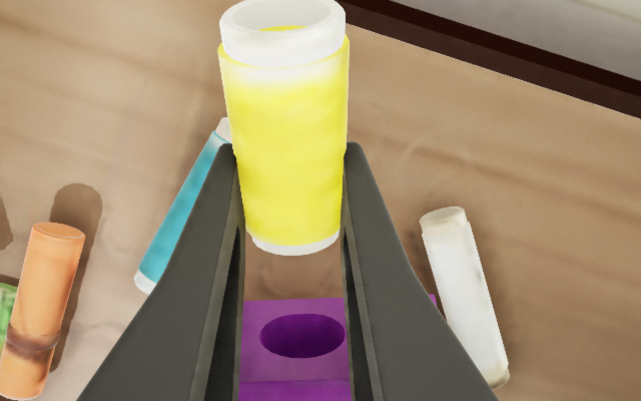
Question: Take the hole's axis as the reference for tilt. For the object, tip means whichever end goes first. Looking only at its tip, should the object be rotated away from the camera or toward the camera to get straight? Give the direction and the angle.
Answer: Toward the camera, 8°
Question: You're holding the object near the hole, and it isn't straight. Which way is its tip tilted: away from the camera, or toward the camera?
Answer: away
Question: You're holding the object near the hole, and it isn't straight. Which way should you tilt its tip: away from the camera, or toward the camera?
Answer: toward
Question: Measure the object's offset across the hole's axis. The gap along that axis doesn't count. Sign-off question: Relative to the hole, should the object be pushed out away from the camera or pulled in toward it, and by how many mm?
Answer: In toward the camera, 3 mm
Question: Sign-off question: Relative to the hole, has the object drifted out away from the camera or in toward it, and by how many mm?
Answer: Out away from the camera, 3 mm
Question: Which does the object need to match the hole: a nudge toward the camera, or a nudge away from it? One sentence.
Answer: It needs a nudge toward the camera.
